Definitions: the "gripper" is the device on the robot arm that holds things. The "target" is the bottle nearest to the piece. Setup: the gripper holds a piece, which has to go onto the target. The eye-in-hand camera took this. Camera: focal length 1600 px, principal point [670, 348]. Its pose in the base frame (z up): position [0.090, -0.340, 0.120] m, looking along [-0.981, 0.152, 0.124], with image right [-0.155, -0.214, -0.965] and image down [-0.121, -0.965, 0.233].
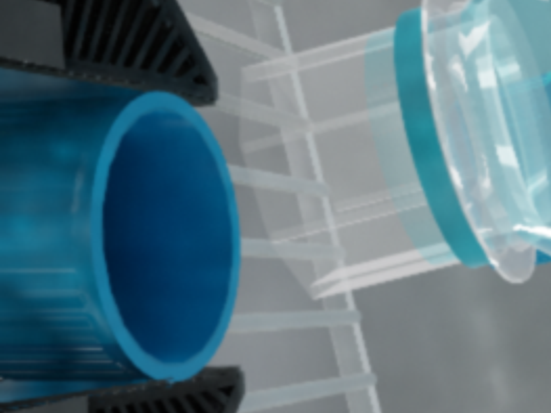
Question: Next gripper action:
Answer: Swing the piece's back end 11° down in the image and 6° towards the camera, pivoting on its leading end. Shift the piece 2.7 mm up in the image and 4.6 mm towards the camera. Then push it straight on.

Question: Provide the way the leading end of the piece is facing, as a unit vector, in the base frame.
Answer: [0.05, -0.22, -0.97]

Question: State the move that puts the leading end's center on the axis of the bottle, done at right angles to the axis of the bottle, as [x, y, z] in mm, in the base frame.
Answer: [5.2, 1.2, 0.0]
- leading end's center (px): [173, 237]
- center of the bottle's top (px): [292, 180]
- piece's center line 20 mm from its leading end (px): [8, 243]
